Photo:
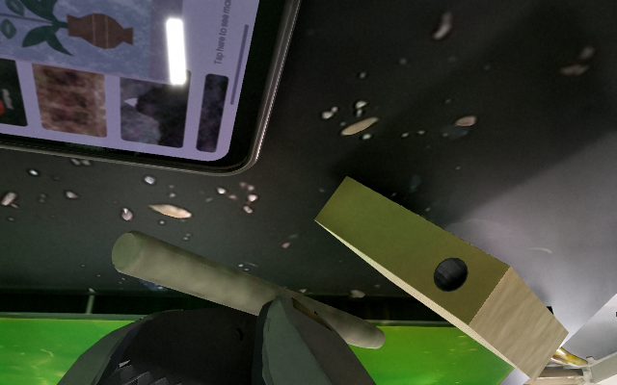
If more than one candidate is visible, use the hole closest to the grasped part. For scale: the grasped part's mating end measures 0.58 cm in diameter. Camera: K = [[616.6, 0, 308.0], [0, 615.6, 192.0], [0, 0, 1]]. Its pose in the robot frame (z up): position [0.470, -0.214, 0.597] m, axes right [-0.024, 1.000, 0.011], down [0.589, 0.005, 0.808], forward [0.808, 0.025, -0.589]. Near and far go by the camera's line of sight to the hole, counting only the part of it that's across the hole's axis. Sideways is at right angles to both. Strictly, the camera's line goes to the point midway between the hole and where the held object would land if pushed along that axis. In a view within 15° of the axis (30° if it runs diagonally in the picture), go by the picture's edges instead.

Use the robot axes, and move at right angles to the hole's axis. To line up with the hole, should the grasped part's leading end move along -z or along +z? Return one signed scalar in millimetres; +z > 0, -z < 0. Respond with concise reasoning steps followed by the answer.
Move toward the bottom of the picture ≈ -21.7 mm, along [0.45, -0.61, 0.65]
Move to the far side ≈ 3.4 mm, along [0.38, -0.52, -0.76]
z: -21.7 × 0.65 + 3.4 × -0.76 = -16.7 mm
Answer: -16.7
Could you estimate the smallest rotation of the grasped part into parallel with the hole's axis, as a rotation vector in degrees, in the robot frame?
[5, -7, 0]
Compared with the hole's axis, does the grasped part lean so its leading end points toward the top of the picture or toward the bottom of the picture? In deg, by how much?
up, 6°
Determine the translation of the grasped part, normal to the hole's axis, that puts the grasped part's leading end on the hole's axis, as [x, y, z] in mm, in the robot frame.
[-8.4, 11.6, -16.7]
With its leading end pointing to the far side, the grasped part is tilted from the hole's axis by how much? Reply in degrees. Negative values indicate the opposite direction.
7
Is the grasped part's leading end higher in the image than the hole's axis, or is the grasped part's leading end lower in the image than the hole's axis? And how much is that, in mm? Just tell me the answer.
lower, 21.7 mm
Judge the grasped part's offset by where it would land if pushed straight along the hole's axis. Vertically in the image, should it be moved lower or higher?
Higher
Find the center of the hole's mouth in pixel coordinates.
(450, 274)
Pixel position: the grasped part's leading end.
(380, 340)
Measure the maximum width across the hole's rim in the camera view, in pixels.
34 px
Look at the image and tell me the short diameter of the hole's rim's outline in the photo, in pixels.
29 px
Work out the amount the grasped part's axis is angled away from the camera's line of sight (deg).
30°
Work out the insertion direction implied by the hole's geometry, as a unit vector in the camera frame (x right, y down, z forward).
[0.57, 0.48, 0.67]
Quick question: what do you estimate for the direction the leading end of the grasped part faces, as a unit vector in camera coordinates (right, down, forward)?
[0.57, 0.35, 0.75]
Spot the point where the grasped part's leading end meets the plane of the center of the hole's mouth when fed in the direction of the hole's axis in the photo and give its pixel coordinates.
(404, 355)
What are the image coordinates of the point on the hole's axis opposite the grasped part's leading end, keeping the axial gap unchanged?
(430, 255)
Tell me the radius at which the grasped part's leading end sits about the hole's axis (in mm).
22.0 mm
